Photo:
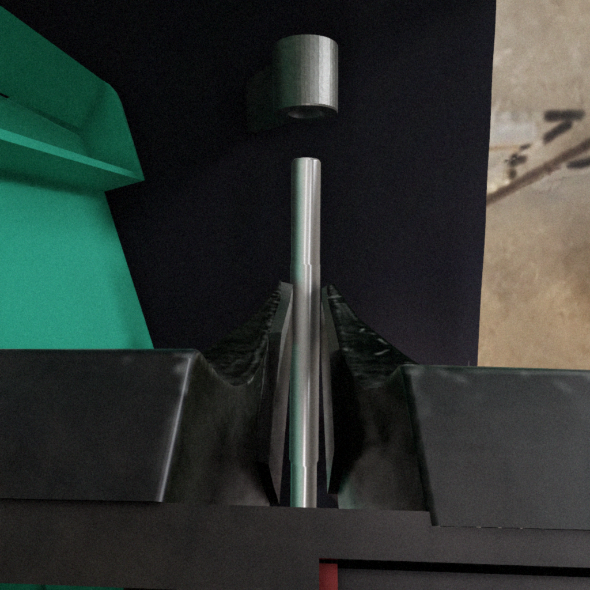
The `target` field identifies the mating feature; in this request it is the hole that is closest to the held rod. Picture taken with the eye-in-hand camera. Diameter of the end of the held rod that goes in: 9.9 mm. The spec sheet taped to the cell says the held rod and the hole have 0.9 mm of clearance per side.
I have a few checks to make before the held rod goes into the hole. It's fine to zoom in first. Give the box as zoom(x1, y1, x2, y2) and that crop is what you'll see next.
zoom(170, 50, 390, 270)
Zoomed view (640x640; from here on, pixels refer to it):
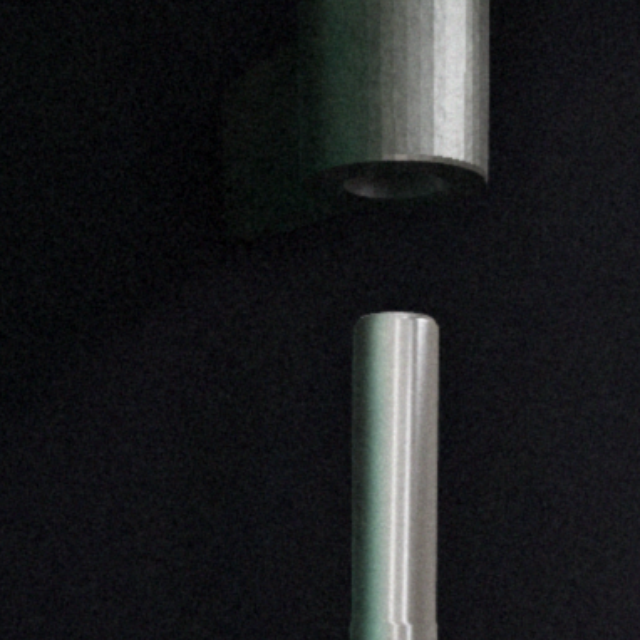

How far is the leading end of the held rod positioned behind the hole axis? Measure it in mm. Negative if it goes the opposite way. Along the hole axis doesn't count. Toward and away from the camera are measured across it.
-3.5

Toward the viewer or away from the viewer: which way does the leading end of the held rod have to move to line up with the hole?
away

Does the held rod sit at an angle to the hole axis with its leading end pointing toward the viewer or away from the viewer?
away

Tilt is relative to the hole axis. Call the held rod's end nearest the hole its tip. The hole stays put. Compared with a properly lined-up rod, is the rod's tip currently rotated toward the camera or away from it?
The tip is rotated 4° away from the camera.

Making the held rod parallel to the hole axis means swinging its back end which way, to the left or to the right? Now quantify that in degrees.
right, 1°

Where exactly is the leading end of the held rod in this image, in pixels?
[396, 319]

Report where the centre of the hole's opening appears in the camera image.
[393, 185]

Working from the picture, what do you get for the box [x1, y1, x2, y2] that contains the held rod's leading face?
[353, 309, 438, 328]

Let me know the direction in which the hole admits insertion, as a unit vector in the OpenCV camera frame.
[-0.01, -0.99, -0.15]

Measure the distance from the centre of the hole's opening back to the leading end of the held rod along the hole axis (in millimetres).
15.6 mm

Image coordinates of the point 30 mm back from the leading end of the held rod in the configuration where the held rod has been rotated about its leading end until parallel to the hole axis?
[397, 580]

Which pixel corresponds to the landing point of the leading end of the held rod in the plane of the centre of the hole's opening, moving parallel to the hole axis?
[395, 177]
